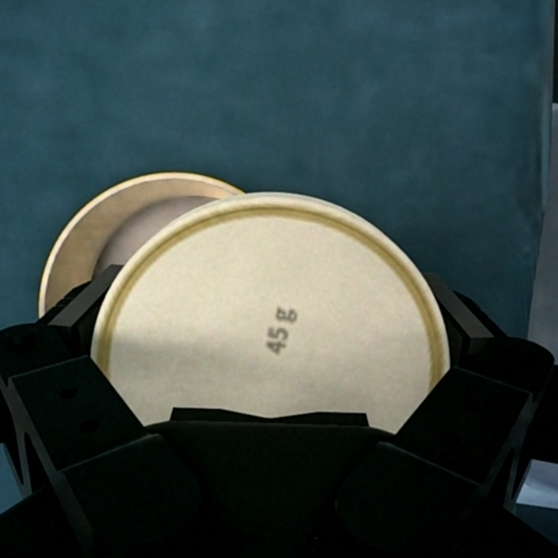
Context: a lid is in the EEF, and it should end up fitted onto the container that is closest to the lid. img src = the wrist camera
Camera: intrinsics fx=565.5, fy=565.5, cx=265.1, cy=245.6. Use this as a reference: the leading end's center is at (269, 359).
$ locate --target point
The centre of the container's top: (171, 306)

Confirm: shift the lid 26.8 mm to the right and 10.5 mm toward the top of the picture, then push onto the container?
No. That move goes the wrong way. Swing the lid's tail end 14° toward the top of the picture, pivoting on its leading end. Move the lid 26.8 mm to the left and 10.5 mm toward the top of the picture. Then guide it straight on.
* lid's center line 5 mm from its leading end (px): (269, 368)
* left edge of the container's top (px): (37, 306)
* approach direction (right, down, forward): [0.05, 0.05, 1.00]
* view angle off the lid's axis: 23°
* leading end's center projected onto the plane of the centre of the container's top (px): (272, 347)
